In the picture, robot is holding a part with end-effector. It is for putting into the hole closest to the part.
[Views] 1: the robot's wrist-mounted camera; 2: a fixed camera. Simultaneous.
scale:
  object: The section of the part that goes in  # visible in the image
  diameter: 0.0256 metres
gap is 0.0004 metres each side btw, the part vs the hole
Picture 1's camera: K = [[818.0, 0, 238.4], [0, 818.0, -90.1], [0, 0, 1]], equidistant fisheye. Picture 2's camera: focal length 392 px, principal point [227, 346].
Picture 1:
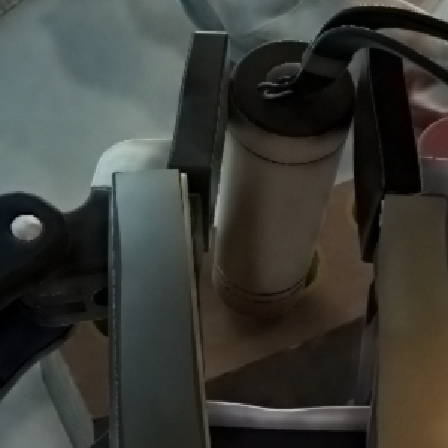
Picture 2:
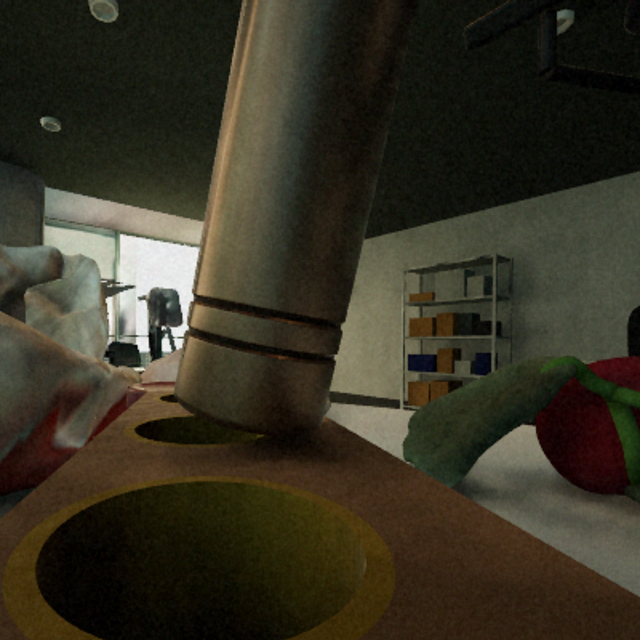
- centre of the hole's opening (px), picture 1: [275, 259]
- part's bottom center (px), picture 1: [258, 278]
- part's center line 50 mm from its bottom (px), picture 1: [275, 186]
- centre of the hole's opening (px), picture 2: [202, 427]
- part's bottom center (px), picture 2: [246, 409]
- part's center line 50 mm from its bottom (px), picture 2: [307, 103]
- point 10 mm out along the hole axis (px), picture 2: [203, 377]
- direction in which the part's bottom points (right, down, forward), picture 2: [-0.19, 0.97, 0.12]
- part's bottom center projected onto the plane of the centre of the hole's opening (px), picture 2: [246, 440]
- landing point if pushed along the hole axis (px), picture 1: [256, 289]
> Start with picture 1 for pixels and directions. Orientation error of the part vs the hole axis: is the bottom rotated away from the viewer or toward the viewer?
away
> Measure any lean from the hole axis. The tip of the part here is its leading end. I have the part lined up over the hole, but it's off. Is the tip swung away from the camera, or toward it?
Away from the camera.
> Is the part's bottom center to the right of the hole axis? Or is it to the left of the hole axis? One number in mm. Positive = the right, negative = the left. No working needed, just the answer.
-3.6
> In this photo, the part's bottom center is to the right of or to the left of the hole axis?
left
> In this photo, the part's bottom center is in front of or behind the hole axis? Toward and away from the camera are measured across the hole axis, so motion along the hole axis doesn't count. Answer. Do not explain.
in front
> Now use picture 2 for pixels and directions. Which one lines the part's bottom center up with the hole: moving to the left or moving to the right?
left
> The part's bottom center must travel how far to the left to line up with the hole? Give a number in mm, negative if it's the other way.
8.0
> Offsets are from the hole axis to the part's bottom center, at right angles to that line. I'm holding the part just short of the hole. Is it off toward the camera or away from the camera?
It's off toward the camera.
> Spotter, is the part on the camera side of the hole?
Yes
